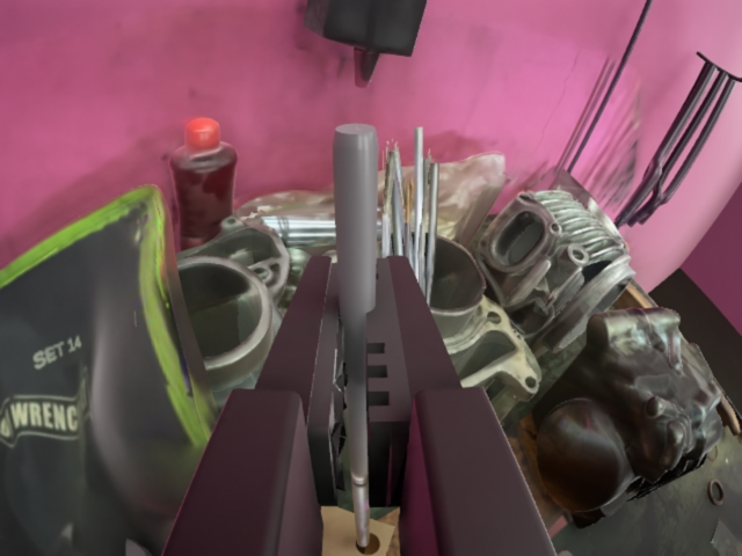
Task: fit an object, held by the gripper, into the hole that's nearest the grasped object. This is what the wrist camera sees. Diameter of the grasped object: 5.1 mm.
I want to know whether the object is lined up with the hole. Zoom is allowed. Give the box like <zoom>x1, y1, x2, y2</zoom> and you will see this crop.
<zoom>310, 436, 430, 556</zoom>
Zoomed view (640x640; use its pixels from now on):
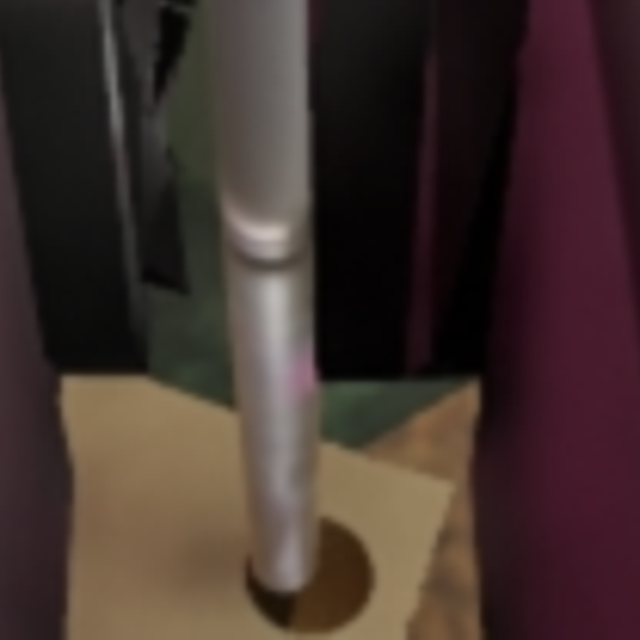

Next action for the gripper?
Swing the object's rear end 11.7 degrees right and 6.8 degrees down in the image, pivoting on its leading end. Shift the object 3.8 mm right. Then slide it straight in.
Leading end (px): (284, 566)
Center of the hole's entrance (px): (309, 575)
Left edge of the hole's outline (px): (244, 573)
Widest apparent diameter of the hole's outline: 129 px
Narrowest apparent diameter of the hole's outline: 119 px
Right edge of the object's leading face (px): (316, 566)
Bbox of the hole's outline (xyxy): [245, 515, 373, 635]
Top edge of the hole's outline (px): (310, 514)
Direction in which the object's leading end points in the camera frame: [-0.01, 0.79, 0.62]
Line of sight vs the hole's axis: 13.1 degrees
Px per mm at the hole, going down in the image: 10.9
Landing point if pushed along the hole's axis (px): (265, 574)
